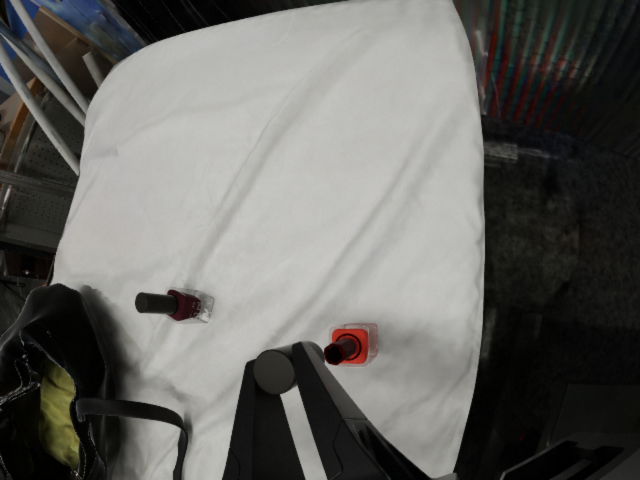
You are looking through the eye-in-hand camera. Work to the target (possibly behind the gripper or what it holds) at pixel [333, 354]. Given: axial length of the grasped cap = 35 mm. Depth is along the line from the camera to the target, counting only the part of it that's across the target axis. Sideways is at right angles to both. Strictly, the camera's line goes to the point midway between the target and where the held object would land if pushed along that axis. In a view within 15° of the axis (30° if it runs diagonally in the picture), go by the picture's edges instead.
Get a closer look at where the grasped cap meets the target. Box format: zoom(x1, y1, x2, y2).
zoom(240, 280, 360, 400)
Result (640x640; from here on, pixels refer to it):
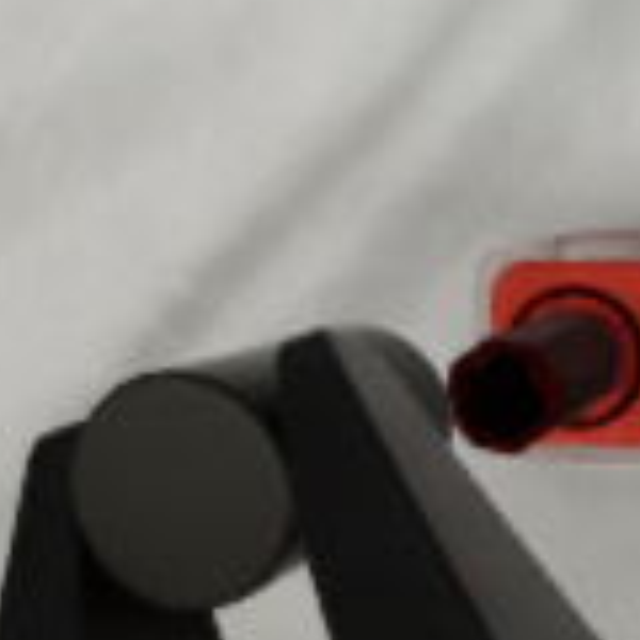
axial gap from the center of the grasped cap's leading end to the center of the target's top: 33.1 mm
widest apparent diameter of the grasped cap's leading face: 194 px
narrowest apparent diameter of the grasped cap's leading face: 180 px
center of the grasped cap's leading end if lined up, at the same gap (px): x=392, y=451
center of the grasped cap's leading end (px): x=360, y=419
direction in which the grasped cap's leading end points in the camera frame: [0.31, 0.21, 0.93]
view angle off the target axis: 18 degrees
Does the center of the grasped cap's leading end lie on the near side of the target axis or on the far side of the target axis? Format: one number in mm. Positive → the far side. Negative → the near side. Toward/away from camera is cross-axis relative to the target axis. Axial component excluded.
1.4
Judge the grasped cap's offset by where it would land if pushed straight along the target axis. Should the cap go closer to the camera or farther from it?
Closer
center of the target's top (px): x=501, y=396
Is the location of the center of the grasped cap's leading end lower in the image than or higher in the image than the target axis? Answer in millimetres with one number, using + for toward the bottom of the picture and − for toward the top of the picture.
-3.7
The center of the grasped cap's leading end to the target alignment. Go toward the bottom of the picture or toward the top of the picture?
down
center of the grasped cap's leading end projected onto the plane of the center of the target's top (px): x=474, y=370
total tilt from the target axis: 0 degrees
